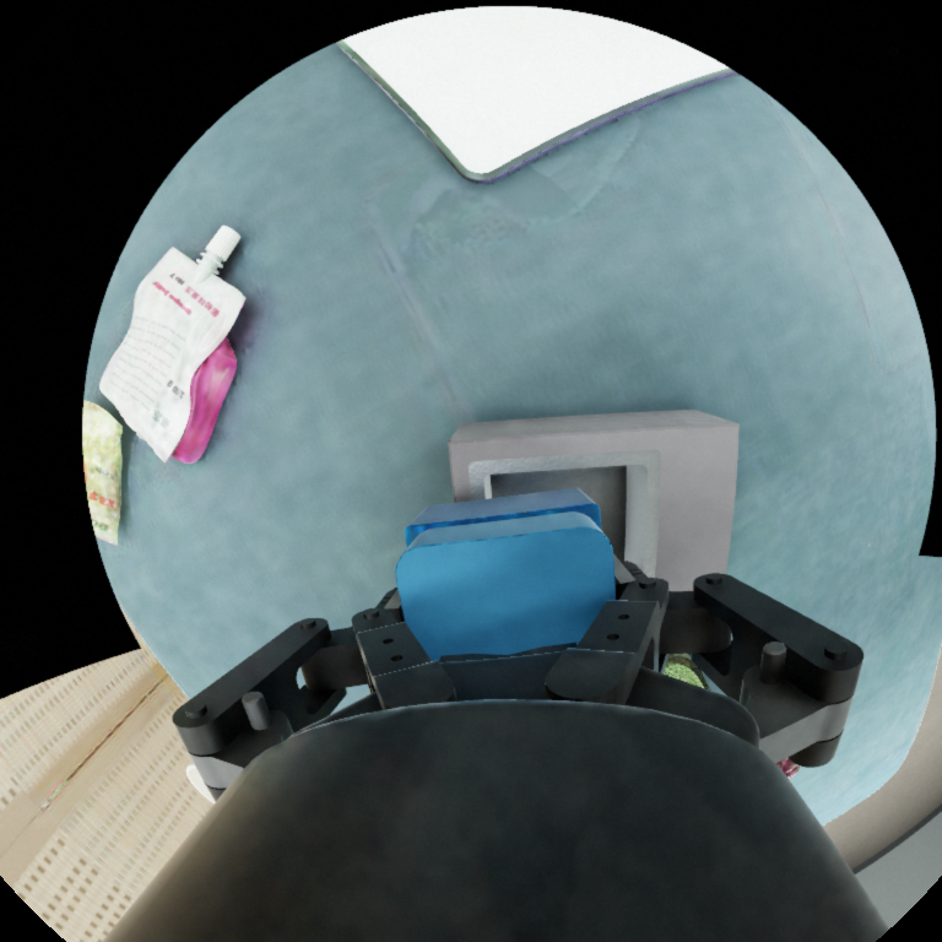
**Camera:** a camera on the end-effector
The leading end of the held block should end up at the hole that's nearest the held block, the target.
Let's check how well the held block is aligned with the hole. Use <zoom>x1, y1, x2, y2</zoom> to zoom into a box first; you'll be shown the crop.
<zoom>320, 320, 770, 770</zoom>
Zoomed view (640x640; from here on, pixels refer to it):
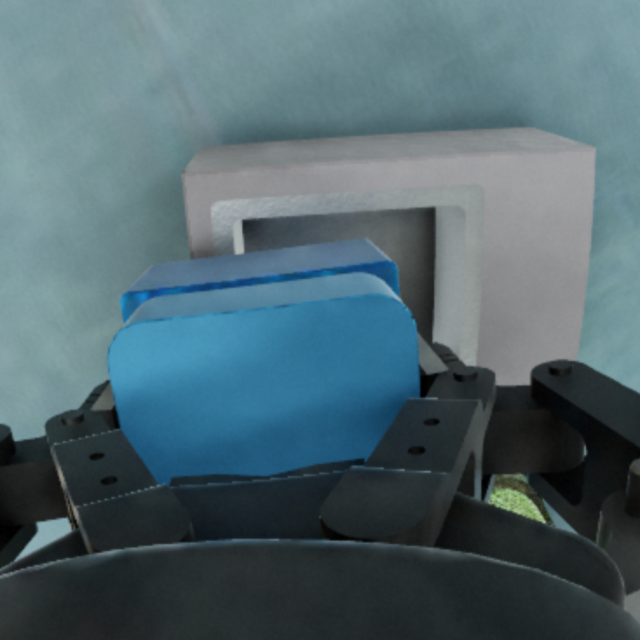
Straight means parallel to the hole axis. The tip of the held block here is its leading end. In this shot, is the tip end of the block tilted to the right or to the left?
It's tilted to the left.
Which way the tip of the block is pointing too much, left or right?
It points too much to the left.
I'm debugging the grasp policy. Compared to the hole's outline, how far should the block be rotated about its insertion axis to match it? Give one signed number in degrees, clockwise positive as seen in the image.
3°
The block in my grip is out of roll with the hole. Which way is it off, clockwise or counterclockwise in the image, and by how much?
Counterclockwise, by 3°.
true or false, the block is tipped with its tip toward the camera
false
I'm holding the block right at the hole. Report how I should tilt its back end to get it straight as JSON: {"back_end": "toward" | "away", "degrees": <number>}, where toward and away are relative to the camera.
{"back_end": "away", "degrees": 8}
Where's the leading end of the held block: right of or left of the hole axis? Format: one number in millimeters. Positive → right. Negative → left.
-25.2
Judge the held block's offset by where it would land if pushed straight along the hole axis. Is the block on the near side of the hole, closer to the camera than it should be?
No
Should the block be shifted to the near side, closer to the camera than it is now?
Yes
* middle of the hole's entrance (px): (354, 321)
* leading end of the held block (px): (272, 356)
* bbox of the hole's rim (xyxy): [232, 204, 465, 421]
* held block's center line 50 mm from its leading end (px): (272, 432)
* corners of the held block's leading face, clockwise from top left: (149, 263), (369, 236), (384, 437), (182, 458)
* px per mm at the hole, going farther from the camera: 3.0
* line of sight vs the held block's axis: 19°
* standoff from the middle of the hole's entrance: 7.8 mm
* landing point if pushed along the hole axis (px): (272, 344)
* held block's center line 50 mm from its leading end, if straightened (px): (269, 460)
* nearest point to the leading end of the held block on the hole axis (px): (357, 332)
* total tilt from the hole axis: 8°
